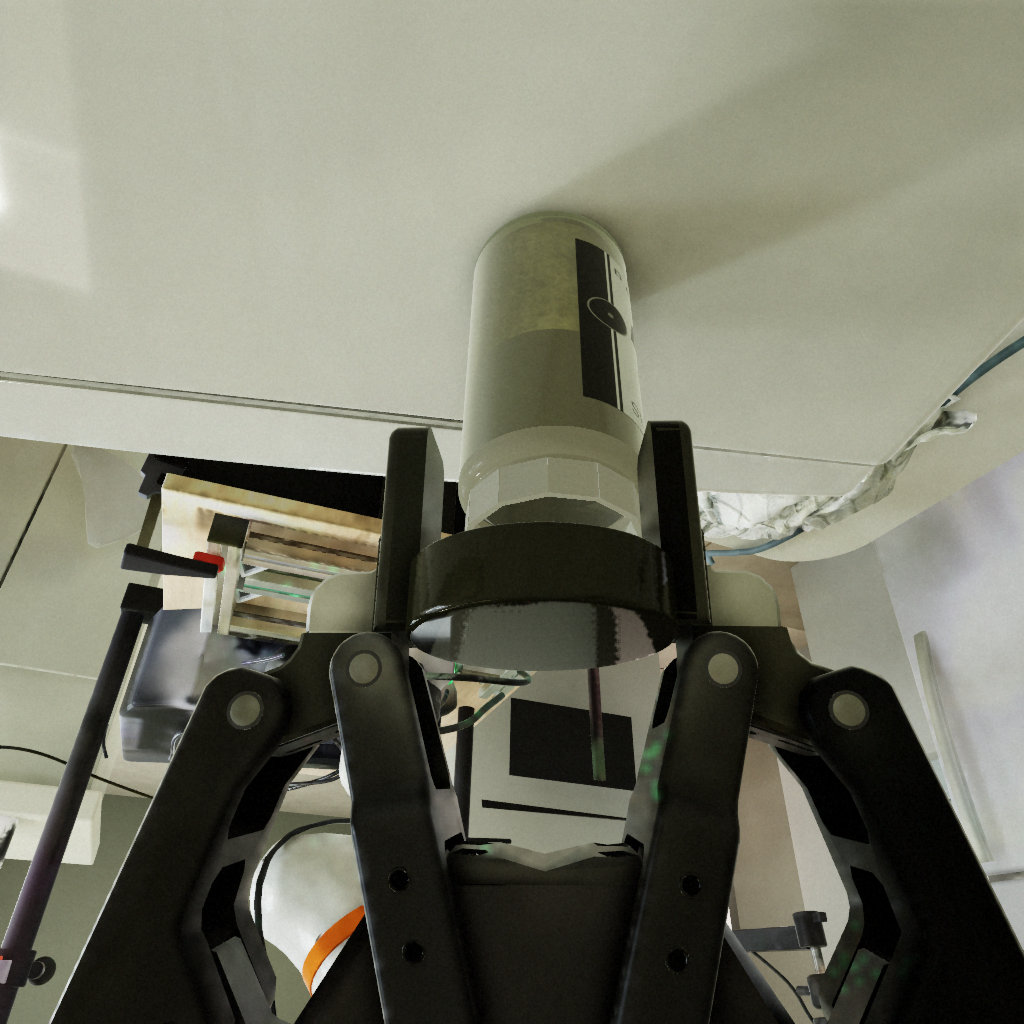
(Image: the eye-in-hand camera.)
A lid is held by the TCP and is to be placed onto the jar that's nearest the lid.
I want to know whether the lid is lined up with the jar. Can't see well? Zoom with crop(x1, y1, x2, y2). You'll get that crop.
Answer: crop(270, 250, 790, 770)
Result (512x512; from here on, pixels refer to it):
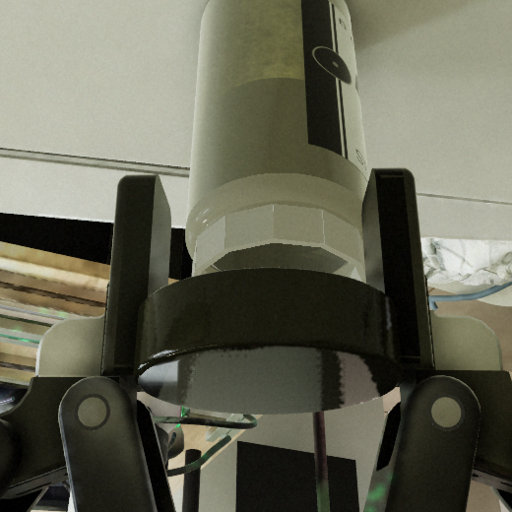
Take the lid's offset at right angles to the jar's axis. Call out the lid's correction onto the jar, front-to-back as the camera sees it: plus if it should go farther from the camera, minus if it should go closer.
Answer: +21.8 mm
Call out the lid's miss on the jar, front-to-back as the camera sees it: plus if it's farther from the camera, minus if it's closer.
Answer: -21.8 mm
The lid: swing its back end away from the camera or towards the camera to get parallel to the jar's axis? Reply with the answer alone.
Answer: Towards
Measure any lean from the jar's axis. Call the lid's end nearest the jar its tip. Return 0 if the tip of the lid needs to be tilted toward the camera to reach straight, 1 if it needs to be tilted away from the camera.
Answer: 1
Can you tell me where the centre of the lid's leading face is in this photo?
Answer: (266, 319)
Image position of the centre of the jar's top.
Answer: (279, 291)
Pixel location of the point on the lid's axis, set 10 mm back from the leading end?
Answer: (267, 375)
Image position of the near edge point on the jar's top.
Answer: (280, 238)
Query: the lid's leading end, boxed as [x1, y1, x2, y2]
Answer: [138, 266, 395, 357]
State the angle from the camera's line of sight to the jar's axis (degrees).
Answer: 59°
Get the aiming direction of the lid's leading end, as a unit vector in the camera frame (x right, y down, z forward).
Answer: [0.00, -0.90, 0.43]
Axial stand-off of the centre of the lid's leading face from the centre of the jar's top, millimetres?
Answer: 19.1 mm
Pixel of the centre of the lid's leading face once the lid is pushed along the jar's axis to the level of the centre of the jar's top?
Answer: (265, 231)
